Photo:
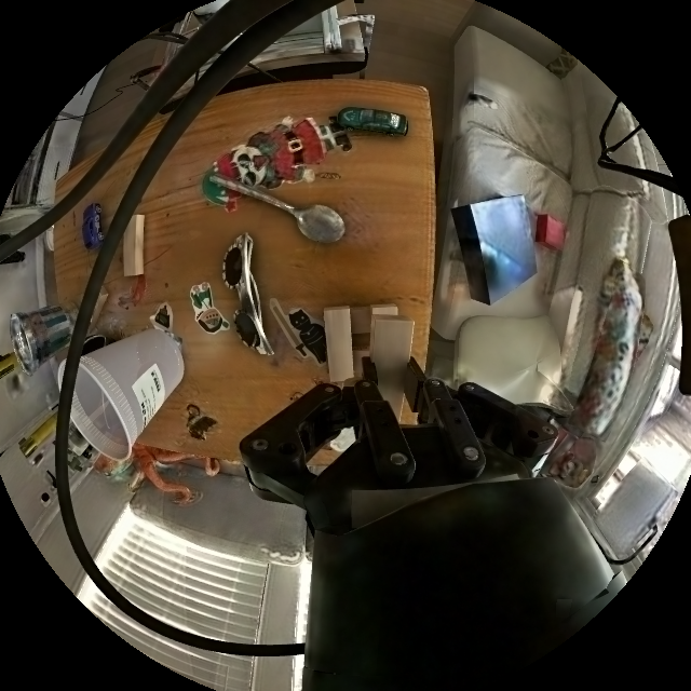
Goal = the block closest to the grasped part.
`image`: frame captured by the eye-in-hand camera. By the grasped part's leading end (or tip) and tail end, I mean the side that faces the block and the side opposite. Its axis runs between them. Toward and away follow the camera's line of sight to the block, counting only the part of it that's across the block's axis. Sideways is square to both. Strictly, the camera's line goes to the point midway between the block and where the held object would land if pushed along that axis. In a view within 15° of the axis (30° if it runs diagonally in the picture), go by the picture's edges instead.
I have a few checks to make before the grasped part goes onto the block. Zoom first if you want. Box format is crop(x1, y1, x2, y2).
crop(260, 230, 500, 470)
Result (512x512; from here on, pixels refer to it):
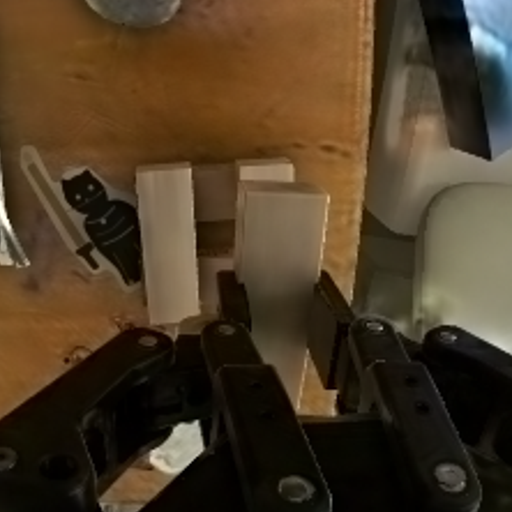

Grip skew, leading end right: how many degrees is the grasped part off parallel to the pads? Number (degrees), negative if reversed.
-1

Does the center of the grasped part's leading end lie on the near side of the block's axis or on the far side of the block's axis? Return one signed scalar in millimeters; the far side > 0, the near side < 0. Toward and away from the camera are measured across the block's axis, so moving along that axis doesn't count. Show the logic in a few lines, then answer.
Leading end at x=268, y=292, block at x=267, y=244
Gap along the axis ≈ 74.1 mm
Pushed straight on, it lands at x=240, y=222
Its miss has a component of 31.5 px to the near side
Scale that way ≈ 2.05 px/mm
Offset = 31.5 / 2.05 = 15.4 mm
So: -15.4

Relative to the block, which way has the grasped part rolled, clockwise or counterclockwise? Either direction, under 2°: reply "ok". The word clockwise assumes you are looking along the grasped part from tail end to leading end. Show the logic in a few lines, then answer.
Across its leading end, its midline runs from x=230, y=292 to x=304, y=293
Matched to the block, that would run from x=230, y=295 to x=304, y=290
So it's rolled about 5° clockwise
So: clockwise

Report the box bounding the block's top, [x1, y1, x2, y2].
[238, 163, 294, 319]

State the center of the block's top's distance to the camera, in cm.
25.1 cm

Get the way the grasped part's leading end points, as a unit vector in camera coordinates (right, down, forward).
[-0.01, -0.36, 0.93]
